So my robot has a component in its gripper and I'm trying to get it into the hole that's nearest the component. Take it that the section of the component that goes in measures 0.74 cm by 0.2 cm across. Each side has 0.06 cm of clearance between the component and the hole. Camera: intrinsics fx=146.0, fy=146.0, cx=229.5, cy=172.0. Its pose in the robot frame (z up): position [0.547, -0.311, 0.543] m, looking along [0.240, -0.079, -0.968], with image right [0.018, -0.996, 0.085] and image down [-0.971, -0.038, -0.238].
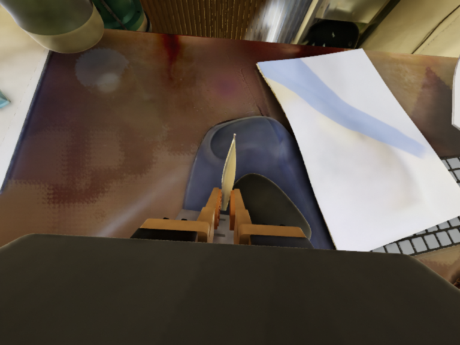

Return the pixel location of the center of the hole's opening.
[221, 219]
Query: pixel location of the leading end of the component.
[223, 209]
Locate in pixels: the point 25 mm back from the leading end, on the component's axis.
[227, 187]
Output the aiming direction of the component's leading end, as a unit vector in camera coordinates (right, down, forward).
[-0.13, 0.86, 0.49]
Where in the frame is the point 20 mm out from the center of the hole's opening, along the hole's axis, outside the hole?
[224, 199]
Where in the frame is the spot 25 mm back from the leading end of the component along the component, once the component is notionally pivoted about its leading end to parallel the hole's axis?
[227, 183]
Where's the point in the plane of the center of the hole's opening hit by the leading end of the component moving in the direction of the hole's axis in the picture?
[222, 219]
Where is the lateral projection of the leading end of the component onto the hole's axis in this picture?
[222, 209]
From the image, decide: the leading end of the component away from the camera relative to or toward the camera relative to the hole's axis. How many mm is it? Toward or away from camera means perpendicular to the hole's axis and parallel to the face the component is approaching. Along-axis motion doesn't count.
Away, 0.1 mm
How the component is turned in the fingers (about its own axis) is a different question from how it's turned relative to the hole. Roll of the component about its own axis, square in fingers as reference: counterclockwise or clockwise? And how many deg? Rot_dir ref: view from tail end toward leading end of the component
Hard to tell from this view: somewhere between 40 degrees clockwise and 12 degrees counterclockwise. I'd look again from closer, or from another side.
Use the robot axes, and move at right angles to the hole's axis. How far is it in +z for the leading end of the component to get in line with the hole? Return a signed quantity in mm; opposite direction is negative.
+0.1
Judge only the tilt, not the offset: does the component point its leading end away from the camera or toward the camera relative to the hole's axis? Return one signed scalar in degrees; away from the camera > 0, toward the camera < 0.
+17
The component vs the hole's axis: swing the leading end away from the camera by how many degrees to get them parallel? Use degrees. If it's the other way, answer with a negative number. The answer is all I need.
-17
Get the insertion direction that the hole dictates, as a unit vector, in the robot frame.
[-0.88, 0.09, -0.46]
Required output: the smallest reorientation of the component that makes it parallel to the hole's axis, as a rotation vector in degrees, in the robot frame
[2, 16, -1]
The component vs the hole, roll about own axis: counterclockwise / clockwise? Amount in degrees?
Can't tell exactly from this view: somewhere between 7 degrees clockwise and 46 degrees counterclockwise. I'd look again from closer, or from another side.
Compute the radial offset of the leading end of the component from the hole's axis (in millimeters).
0.9 mm
